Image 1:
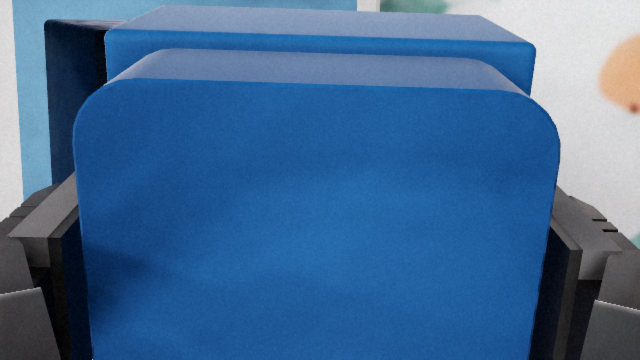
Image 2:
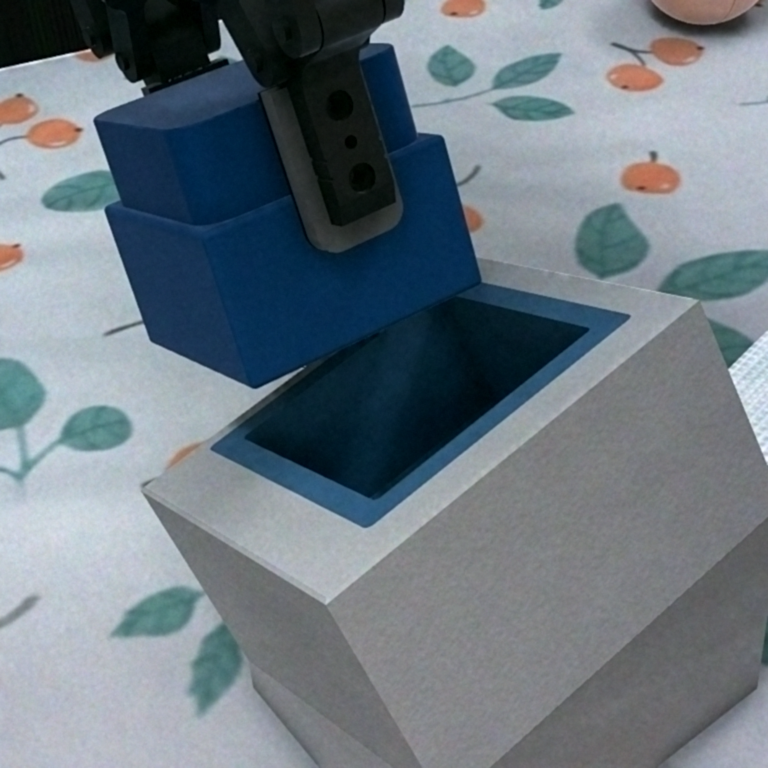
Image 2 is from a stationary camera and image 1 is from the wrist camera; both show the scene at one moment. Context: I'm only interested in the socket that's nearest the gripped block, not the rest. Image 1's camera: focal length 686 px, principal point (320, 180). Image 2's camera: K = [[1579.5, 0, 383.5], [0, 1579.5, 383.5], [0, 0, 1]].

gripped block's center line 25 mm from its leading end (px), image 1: (315, 207)
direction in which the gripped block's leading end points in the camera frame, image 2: [0.27, 0.90, 0.35]
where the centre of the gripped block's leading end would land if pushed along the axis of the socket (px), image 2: (339, 368)
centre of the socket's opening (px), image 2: (409, 385)
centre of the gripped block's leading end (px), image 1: (317, 162)
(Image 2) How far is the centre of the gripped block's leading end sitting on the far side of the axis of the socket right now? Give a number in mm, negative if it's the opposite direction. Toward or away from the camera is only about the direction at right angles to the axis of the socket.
27.6
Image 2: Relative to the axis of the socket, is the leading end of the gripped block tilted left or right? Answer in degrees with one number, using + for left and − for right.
10.6
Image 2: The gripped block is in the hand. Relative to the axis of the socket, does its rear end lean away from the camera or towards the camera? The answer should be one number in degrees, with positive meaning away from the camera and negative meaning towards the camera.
4.0
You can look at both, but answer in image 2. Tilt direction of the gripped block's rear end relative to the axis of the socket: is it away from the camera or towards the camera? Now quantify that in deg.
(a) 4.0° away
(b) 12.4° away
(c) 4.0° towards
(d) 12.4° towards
a
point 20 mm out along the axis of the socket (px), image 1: (168, 172)
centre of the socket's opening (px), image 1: (187, 160)
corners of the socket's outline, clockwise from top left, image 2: (242, 437), (436, 291), (592, 328), (375, 501)
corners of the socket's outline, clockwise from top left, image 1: (43, 19), (326, 21), (323, 294), (57, 291)
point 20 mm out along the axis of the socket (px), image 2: (372, 315)
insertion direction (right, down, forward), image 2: [0.42, 0.80, 0.43]
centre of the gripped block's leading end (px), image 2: (311, 315)
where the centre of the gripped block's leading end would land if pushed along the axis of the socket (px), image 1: (317, 154)
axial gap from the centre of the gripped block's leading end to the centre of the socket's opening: 16.0 mm
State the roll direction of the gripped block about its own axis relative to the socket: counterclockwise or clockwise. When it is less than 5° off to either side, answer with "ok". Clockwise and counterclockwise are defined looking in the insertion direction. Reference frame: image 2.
ok
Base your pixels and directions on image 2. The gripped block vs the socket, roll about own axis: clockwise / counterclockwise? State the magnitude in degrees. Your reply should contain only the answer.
1.4° clockwise
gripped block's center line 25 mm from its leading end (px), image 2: (281, 219)
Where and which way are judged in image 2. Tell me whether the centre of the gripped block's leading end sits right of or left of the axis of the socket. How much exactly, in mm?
12.7 mm left
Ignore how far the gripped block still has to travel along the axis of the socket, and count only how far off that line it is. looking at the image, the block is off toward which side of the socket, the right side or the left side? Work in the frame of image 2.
the left side
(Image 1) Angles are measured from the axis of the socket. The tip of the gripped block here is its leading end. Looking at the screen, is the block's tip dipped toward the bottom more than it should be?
No
